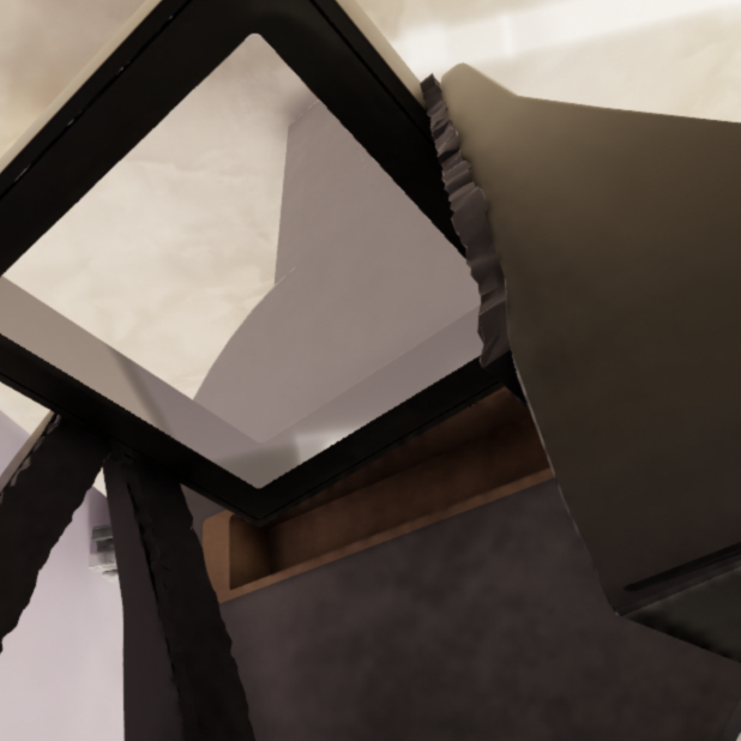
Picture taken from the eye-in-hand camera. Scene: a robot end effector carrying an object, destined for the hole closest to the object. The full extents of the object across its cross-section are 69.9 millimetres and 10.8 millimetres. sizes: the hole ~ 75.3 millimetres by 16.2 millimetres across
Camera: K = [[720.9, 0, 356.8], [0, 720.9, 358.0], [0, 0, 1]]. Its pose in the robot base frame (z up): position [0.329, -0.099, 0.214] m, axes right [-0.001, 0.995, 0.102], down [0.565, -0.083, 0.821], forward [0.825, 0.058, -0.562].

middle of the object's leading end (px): [407, 416]
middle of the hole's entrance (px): [370, 493]
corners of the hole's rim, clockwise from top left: [229, 516], [540, 374], [566, 461], [229, 590]
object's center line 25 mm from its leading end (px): [306, 335]
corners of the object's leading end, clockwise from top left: [260, 480], [582, 284], [604, 330], [258, 528]
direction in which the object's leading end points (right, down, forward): [0.64, 0.53, 0.55]
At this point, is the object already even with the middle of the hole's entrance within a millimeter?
no
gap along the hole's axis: 11.0 mm
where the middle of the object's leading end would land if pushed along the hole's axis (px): [442, 437]
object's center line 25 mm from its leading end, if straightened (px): [308, 359]
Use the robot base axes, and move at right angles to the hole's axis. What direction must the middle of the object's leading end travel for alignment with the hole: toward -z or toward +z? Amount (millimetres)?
4.7 mm +z
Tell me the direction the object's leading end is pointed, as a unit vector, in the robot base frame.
[0.76, 0.63, 0.19]
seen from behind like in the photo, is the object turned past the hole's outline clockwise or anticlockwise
anticlockwise
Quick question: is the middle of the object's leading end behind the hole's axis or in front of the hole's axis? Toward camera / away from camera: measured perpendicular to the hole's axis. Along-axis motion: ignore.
in front
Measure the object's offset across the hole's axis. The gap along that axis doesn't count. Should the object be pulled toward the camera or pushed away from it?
pushed
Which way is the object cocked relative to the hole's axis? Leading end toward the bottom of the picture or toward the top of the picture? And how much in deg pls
7.4° down
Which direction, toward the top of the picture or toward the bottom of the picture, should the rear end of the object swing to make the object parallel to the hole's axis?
down
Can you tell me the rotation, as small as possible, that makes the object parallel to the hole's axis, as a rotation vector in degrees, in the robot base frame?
[-7, 9, -1]
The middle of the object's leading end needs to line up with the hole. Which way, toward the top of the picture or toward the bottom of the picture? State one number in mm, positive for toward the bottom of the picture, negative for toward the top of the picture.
15.0
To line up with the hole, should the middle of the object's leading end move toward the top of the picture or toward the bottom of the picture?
down
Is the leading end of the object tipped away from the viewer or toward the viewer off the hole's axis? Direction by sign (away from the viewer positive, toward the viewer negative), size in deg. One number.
-8.2
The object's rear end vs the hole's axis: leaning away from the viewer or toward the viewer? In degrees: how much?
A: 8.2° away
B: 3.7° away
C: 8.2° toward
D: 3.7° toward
A
